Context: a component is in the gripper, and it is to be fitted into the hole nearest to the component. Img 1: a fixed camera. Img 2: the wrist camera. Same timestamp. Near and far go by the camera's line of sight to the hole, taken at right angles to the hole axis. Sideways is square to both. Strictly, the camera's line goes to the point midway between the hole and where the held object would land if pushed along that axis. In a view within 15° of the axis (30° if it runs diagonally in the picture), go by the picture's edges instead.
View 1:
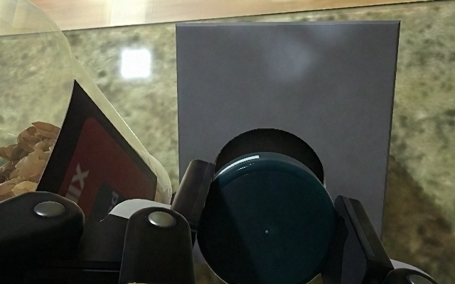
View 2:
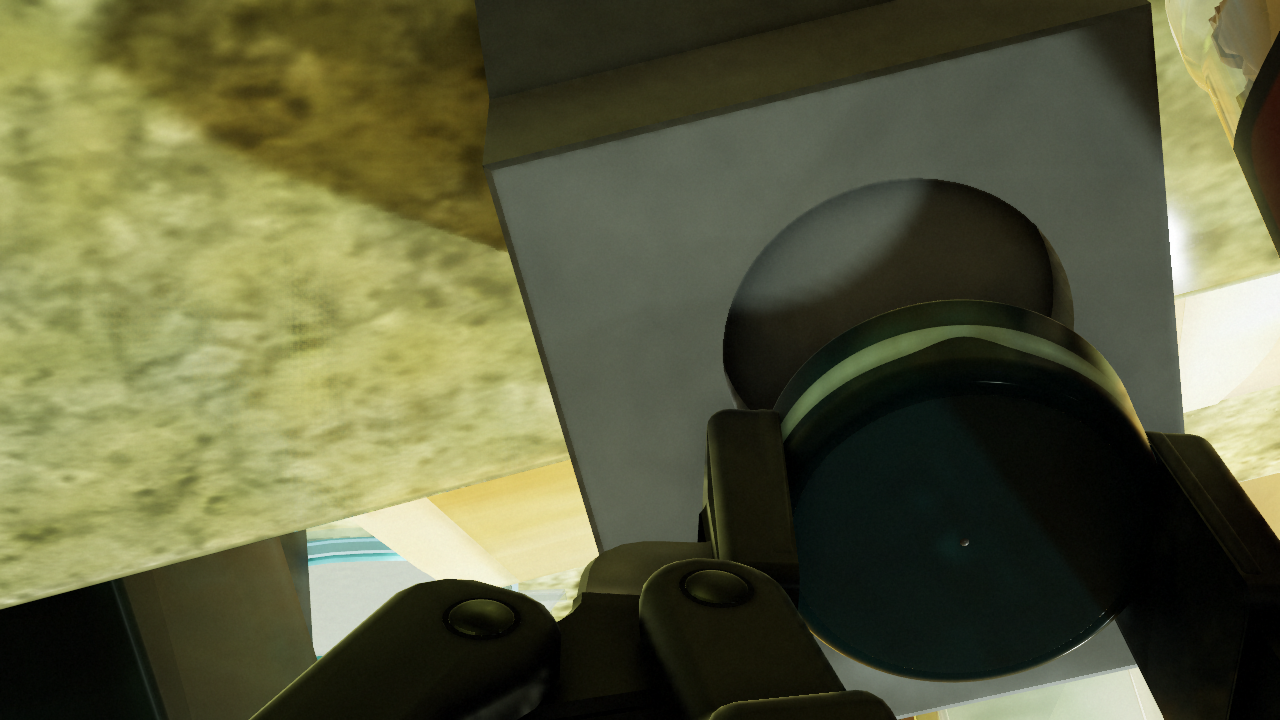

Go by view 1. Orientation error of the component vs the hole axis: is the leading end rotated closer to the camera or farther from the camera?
Farther
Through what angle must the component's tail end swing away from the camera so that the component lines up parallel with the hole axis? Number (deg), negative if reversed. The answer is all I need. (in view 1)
3.1
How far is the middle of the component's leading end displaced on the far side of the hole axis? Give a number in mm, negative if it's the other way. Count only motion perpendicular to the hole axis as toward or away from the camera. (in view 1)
0.5
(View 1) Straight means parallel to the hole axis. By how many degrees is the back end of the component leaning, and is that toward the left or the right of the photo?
6.0°, toward the right.
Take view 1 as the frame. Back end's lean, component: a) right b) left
a
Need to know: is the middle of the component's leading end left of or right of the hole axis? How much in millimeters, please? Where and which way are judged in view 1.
0.7 mm right
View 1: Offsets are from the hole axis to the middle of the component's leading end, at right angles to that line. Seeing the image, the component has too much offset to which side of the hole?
The right
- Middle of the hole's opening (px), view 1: (266, 184)
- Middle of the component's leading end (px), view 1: (264, 214)
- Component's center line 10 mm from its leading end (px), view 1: (266, 226)
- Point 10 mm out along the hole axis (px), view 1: (265, 193)
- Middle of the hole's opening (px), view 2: (898, 344)
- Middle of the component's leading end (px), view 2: (946, 460)
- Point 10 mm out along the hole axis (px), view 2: (915, 382)
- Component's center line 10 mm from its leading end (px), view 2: (958, 515)
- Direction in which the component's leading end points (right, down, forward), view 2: [0.05, -0.51, 0.86]
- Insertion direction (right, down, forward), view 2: [-0.05, -0.46, 0.89]
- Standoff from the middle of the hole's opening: 28.9 mm
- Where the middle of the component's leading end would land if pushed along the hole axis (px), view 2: (893, 341)
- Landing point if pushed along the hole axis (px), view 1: (268, 186)
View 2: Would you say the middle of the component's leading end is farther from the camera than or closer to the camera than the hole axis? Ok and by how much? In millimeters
0.7 mm closer
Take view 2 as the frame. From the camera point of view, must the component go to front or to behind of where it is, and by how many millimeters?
To behind, 0.7 mm
